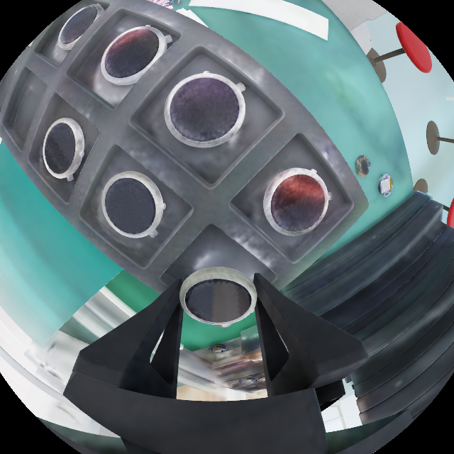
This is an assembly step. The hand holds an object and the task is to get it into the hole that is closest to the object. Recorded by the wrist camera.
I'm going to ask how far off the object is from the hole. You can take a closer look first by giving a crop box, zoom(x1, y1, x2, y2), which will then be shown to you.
zoom(110, 150, 330, 370)
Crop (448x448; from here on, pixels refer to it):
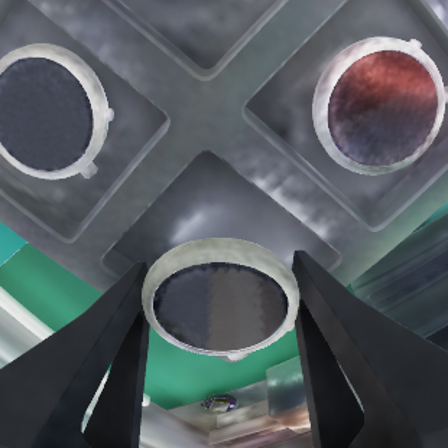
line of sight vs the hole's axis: 40°
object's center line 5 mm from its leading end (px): (220,305)
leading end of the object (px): (220,293)
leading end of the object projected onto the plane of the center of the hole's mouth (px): (220,253)
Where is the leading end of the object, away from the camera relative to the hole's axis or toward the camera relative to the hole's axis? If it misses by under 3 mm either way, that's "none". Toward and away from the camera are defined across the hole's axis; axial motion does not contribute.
toward
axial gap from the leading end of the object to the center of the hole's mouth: 19.4 mm
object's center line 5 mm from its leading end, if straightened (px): (220,305)
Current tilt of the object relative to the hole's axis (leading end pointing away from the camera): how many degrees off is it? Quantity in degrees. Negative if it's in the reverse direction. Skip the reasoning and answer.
0
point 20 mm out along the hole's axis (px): (219,306)
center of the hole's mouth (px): (220,265)
